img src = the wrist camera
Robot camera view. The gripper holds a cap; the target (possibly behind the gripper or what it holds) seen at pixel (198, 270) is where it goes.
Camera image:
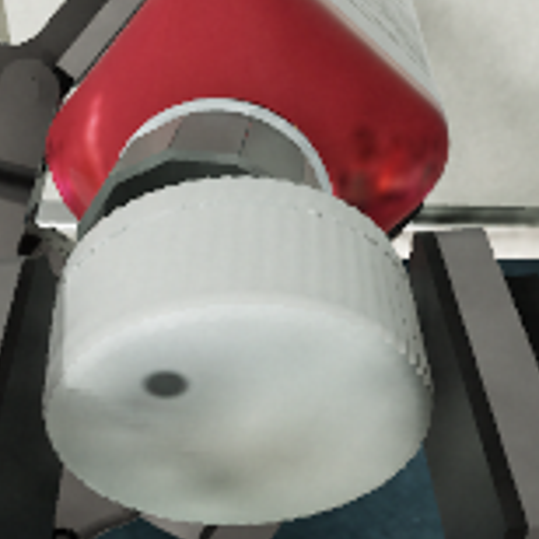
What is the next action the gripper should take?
Swing the cap's rear end 13° to the left and 15° nearer to the camera, pivoting on its leading end. Move the cap 5.3 mm to the left and 4.6 mm further from the camera. Then slide it straight on.

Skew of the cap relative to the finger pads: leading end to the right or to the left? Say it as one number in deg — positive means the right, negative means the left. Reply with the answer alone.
-1
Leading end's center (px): (231, 307)
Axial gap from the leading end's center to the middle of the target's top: 13.8 mm
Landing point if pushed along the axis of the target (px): (245, 253)
